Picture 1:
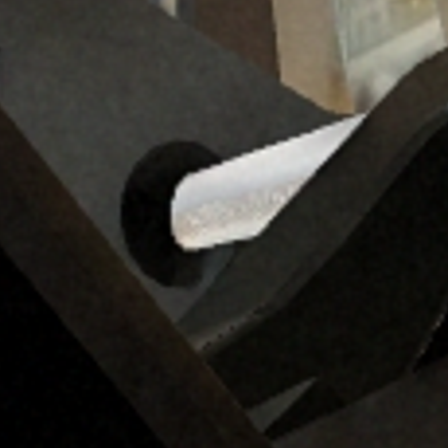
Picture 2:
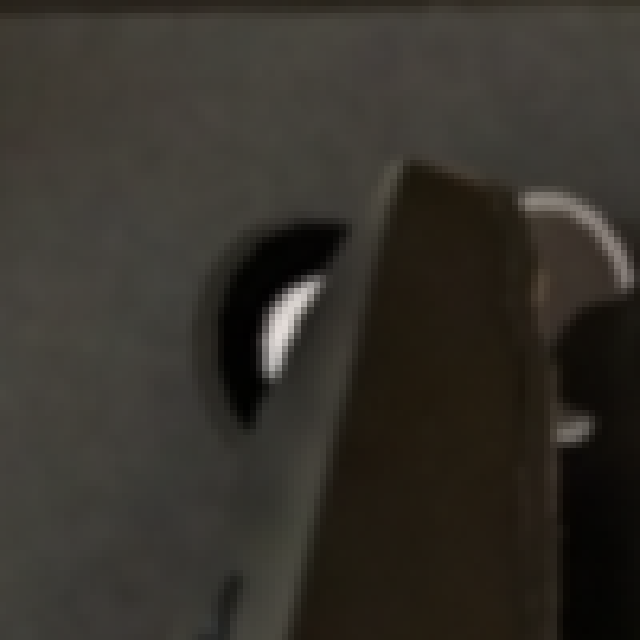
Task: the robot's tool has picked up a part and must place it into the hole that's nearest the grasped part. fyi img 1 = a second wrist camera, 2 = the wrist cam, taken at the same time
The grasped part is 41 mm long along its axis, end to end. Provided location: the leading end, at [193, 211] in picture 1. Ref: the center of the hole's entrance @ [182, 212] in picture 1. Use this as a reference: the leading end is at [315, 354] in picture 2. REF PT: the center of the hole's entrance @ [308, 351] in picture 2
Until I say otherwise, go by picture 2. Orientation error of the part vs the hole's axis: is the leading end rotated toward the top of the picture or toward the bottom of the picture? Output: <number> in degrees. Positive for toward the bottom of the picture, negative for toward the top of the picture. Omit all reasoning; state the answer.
2.4

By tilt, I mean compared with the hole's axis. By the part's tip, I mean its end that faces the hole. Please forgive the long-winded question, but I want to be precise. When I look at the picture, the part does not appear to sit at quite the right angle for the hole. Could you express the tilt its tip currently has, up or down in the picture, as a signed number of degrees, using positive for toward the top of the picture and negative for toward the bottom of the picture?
-2.4°

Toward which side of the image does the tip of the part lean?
Left
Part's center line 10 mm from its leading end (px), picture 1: [277, 186]
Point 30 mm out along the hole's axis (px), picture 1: [371, 83]
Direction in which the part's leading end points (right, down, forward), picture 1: [-0.72, 0.28, 0.64]
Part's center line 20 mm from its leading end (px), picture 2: [416, 338]
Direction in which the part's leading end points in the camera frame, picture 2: [-0.30, 0.00, 0.95]
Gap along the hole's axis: 0.001 m
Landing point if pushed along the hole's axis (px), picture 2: [317, 354]
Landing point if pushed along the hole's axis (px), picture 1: [185, 216]

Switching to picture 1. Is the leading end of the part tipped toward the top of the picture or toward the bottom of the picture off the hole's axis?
Up

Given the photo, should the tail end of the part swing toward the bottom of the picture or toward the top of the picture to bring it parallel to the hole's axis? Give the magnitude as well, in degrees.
2.9° up
